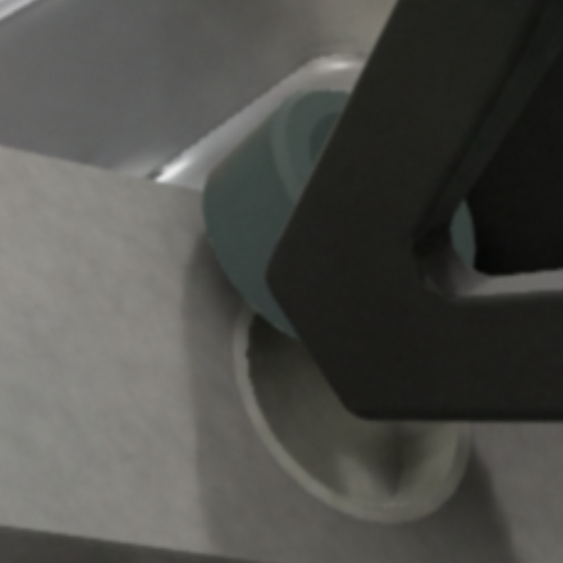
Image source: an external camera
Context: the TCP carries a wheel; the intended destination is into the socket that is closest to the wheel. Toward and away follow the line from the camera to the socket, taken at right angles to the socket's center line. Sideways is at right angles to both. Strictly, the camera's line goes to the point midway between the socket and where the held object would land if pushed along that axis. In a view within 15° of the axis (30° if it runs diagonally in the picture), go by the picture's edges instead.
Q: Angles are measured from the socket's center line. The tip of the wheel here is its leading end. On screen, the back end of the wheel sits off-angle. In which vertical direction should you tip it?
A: Down
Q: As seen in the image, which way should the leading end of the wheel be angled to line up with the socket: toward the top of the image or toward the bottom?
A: top
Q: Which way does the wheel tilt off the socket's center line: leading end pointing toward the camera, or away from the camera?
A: toward
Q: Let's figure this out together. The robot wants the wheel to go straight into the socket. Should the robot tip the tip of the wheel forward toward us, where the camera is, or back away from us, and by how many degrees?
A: Back away from us, 8 degrees.
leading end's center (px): [296, 254]
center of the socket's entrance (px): [354, 386]
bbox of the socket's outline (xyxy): [246, 273, 457, 507]
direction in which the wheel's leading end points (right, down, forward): [-0.45, 0.54, 0.72]
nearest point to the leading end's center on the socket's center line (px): [374, 374]
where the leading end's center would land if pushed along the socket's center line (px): [278, 267]
